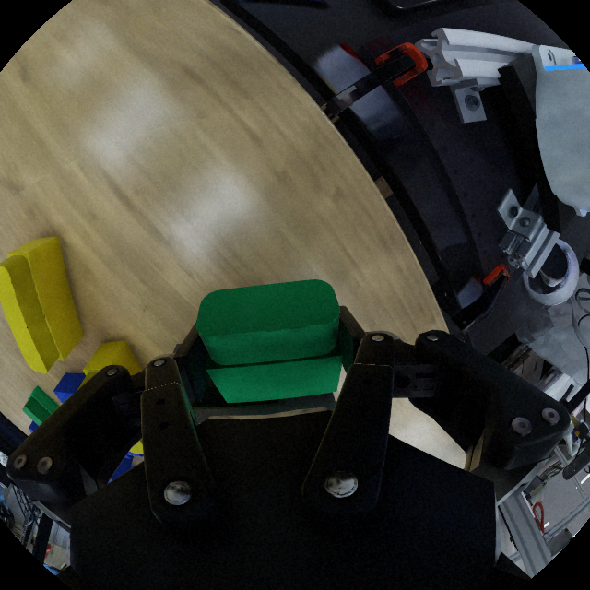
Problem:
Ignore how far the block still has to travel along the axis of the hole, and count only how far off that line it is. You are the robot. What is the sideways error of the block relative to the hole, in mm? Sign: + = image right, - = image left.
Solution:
+33 mm

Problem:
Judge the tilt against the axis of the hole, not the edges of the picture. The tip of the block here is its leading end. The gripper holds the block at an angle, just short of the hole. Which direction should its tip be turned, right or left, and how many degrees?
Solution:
Left, 4 degrees

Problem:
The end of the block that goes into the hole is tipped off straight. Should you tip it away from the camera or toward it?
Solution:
toward
